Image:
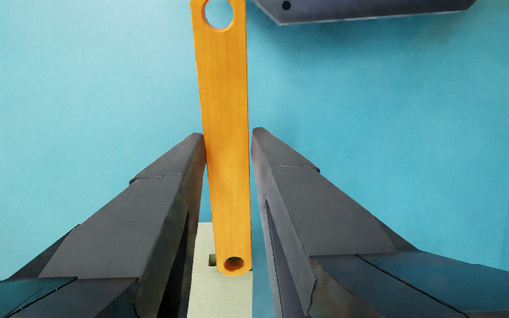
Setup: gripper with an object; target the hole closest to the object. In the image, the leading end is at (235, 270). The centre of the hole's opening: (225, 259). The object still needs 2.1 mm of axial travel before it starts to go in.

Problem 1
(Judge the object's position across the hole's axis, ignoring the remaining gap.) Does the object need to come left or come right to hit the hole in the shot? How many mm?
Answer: Left, 4 mm
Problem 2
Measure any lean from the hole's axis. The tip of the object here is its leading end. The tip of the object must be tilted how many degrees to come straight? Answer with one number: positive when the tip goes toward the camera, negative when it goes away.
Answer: -4°
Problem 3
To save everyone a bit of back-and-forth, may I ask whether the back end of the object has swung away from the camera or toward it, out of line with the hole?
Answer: Away
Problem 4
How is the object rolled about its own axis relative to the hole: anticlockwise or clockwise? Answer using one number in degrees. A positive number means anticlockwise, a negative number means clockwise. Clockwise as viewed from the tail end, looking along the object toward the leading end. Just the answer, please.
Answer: 0
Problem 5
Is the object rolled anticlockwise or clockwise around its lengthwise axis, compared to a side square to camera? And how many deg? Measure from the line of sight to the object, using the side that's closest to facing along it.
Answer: clockwise, 3°
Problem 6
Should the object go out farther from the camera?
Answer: Yes
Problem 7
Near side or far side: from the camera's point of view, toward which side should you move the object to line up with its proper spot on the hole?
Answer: Far side
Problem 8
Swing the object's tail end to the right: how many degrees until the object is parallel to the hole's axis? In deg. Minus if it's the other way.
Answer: 1
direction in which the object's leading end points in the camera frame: [0.01, 0.88, 0.48]
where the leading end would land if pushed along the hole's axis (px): (235, 273)
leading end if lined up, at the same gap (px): (225, 256)
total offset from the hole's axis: 0.009 m
